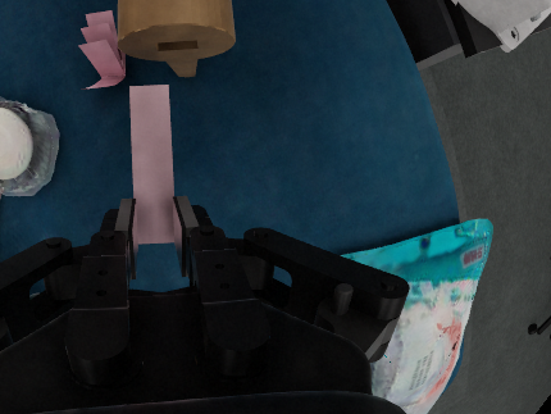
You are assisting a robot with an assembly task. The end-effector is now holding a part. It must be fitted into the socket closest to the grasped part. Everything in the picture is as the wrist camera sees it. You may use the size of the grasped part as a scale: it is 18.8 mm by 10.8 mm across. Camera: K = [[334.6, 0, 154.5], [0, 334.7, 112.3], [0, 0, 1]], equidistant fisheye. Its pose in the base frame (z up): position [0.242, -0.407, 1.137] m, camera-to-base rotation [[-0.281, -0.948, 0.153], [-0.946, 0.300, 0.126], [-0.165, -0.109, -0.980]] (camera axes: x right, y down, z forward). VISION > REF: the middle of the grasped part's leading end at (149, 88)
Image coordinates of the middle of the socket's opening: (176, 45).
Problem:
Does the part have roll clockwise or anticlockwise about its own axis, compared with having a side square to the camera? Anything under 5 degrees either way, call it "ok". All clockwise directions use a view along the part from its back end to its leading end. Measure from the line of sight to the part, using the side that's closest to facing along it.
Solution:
ok
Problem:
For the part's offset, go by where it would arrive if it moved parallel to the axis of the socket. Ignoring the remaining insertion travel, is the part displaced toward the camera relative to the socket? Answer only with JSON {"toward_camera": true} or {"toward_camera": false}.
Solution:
{"toward_camera": true}
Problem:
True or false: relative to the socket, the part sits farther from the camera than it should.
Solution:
False
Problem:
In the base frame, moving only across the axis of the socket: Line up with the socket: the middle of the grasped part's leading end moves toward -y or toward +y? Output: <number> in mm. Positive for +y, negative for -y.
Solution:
-13
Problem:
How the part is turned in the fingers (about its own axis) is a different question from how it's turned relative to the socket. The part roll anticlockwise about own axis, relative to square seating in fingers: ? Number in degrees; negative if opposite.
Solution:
1
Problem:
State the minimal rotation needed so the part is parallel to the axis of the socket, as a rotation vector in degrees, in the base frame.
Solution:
[-1, -4, -2]
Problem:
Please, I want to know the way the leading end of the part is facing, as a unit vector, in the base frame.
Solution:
[0.97, -0.23, -0.07]
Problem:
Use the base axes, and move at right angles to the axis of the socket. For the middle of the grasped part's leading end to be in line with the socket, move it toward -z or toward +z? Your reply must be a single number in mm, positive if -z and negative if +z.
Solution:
11
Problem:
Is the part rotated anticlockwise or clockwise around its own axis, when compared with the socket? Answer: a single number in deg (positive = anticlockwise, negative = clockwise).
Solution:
-10
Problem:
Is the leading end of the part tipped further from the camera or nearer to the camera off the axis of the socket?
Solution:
further
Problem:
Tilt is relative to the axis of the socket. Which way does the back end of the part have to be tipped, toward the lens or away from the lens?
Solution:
Away from the lens
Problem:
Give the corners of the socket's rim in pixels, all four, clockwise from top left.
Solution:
(153, 43), (196, 40), (198, 48), (158, 51)
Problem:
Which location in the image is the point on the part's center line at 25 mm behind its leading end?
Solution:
(151, 138)
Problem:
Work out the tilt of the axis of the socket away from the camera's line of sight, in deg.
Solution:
72
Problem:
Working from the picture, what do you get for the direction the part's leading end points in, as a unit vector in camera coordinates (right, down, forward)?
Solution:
[-0.05, -0.98, 0.19]
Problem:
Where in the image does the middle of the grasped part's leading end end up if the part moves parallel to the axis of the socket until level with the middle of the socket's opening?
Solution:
(148, 41)
